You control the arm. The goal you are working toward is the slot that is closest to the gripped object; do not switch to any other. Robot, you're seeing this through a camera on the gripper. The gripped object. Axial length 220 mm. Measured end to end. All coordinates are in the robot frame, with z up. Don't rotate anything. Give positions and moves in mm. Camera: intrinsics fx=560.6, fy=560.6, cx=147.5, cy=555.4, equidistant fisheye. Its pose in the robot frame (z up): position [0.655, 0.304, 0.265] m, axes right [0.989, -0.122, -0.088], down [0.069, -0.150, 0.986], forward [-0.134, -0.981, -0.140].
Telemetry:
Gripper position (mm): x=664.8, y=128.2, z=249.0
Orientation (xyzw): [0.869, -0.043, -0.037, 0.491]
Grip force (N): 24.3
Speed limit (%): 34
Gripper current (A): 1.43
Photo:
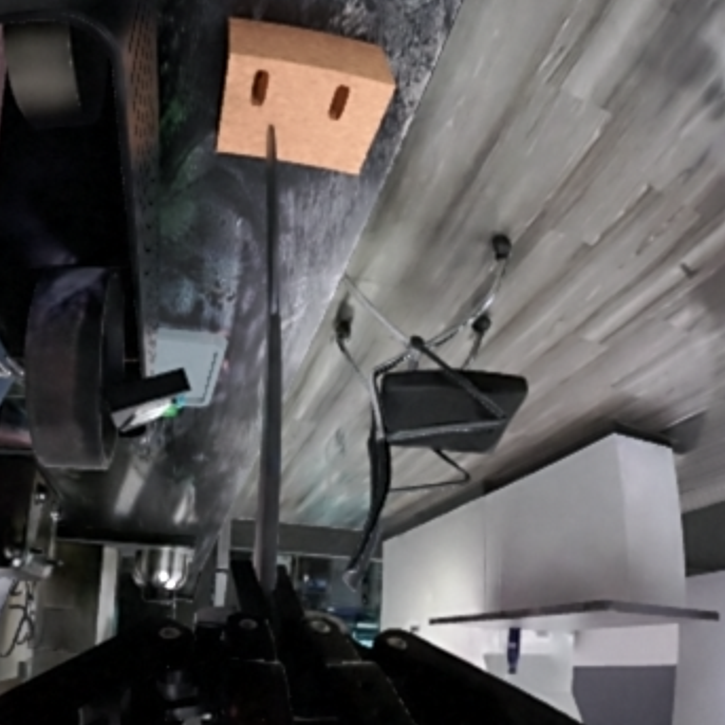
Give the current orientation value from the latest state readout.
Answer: [0.869, -0.043, -0.037, 0.491]
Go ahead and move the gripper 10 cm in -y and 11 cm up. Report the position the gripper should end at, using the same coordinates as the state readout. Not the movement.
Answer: x=664.8, y=28.2, z=359.0
